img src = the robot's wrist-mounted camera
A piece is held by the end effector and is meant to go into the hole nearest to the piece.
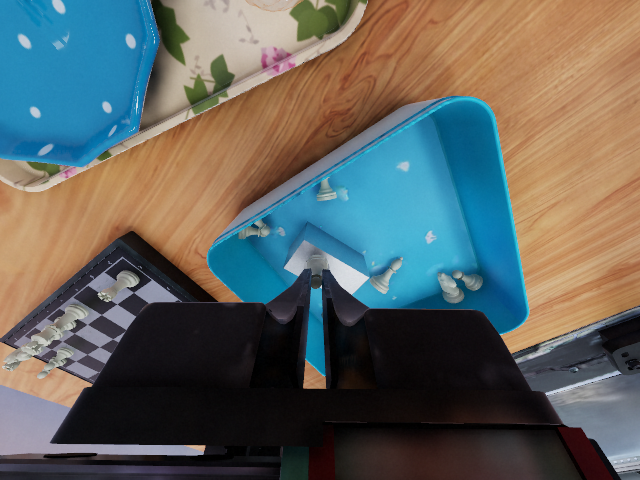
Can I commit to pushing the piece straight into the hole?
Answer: No. Swing the piece's tail end 11° towards the camera, pivoting on its leading end. Shift the piece 9.0 mm away from the camera. Then push it straight in.
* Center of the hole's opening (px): (316, 268)
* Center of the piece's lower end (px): (317, 261)
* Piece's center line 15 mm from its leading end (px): (316, 277)
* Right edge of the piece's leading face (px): (328, 262)
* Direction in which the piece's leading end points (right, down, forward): [0.05, -0.64, 0.77]
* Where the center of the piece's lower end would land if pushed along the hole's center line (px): (317, 258)
